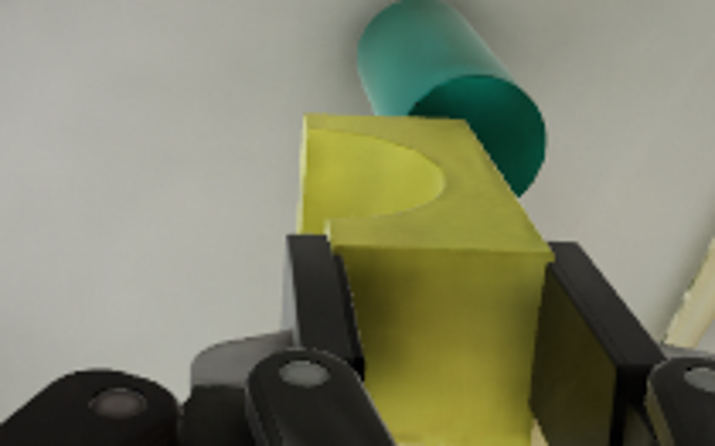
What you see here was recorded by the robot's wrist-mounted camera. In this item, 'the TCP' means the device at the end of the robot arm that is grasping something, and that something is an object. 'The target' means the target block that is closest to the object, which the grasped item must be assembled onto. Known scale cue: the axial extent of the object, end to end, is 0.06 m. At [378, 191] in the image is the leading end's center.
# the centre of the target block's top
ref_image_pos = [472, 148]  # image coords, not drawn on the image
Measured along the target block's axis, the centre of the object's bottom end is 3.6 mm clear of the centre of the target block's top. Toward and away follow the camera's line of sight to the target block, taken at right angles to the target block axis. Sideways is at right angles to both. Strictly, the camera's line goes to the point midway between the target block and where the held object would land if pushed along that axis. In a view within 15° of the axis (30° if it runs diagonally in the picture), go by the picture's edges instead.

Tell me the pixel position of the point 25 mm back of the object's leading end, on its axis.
[397, 245]
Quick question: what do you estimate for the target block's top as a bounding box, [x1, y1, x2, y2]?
[396, 75, 548, 218]
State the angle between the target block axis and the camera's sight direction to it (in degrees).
25
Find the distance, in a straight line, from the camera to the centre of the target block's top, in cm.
22.1 cm
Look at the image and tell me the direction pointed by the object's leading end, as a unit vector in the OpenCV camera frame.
[-0.05, -0.27, 0.96]
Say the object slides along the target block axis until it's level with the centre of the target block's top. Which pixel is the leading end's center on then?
[375, 184]
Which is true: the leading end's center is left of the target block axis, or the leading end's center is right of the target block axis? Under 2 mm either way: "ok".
left
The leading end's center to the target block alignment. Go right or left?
right
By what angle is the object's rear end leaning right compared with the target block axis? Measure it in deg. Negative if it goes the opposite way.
0
